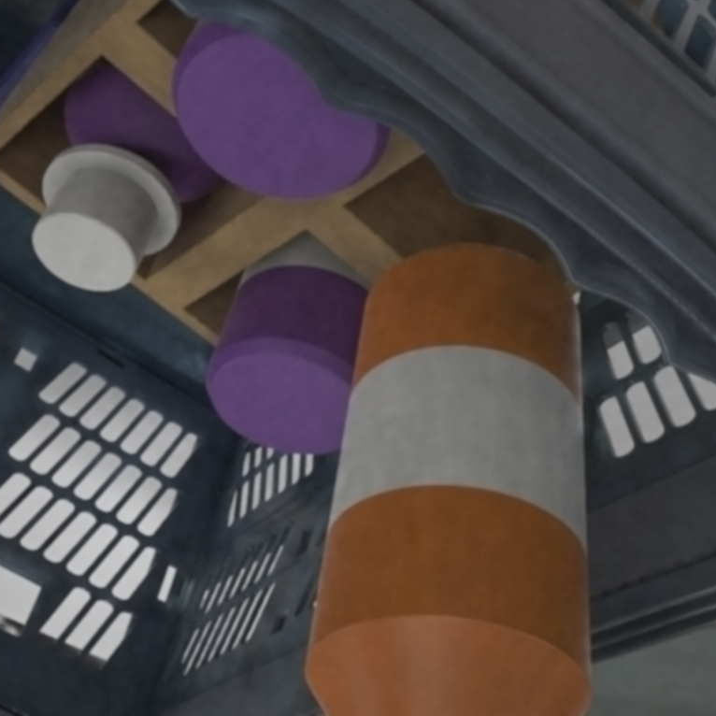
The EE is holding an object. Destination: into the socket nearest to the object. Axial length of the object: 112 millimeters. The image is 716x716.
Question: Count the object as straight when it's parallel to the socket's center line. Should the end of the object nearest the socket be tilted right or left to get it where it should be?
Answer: right

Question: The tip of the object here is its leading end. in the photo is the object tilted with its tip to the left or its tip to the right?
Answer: left

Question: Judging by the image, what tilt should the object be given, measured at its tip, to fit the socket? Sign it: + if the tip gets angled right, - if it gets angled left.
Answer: 4°

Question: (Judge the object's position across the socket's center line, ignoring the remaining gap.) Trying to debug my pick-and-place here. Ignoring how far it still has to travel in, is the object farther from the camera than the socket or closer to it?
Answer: Closer

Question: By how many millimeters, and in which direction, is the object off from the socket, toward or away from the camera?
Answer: 6.7 mm toward the camera

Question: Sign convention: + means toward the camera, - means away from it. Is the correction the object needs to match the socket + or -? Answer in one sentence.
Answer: The correction is -.

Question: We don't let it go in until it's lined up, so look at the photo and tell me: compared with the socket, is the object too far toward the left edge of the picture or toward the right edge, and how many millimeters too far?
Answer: Toward the left edge, 1.1 mm

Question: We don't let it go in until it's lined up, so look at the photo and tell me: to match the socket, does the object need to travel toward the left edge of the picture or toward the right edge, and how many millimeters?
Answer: Toward the right edge, 1.1 mm
